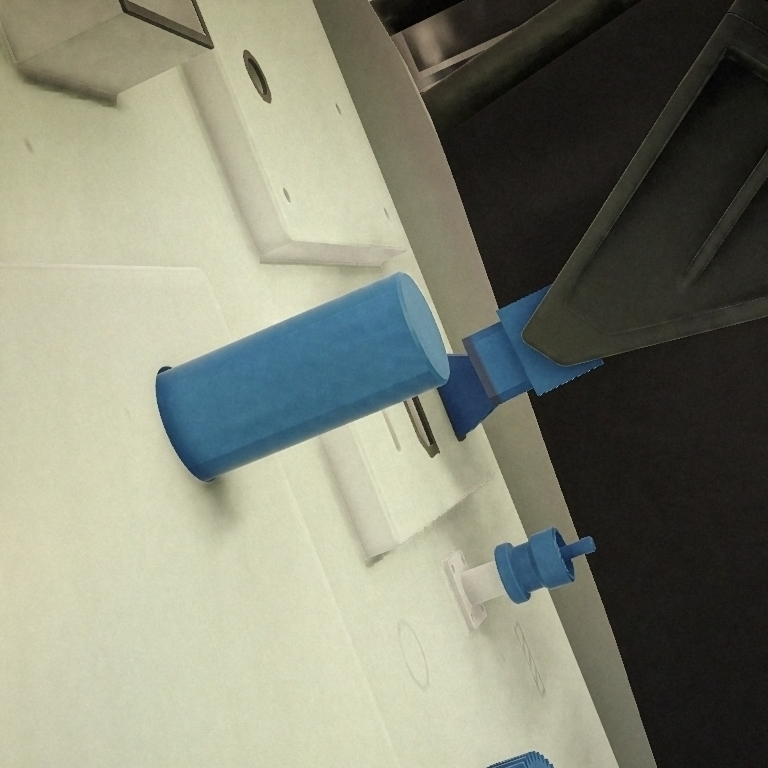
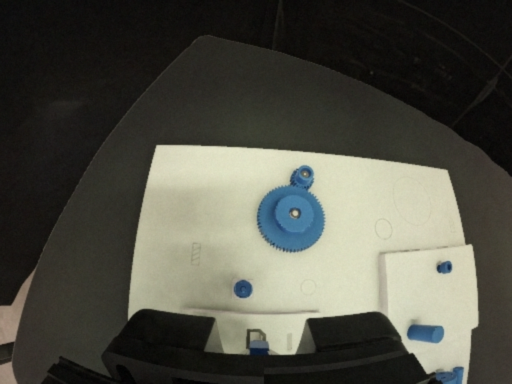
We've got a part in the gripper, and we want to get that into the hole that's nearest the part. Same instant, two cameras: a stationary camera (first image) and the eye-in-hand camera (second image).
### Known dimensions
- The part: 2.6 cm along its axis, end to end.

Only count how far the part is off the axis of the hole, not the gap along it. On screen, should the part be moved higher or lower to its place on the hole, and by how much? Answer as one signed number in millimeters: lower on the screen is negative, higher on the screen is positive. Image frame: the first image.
-2.2 mm
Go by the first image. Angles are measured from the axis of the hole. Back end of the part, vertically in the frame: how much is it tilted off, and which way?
4.3°, up
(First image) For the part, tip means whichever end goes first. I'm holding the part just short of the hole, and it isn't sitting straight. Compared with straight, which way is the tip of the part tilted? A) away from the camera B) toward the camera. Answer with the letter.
B
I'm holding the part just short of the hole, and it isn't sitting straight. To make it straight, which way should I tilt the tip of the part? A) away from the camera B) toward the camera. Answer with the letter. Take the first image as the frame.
A
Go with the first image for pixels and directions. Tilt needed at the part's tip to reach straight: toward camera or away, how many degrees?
Away, 4.6°
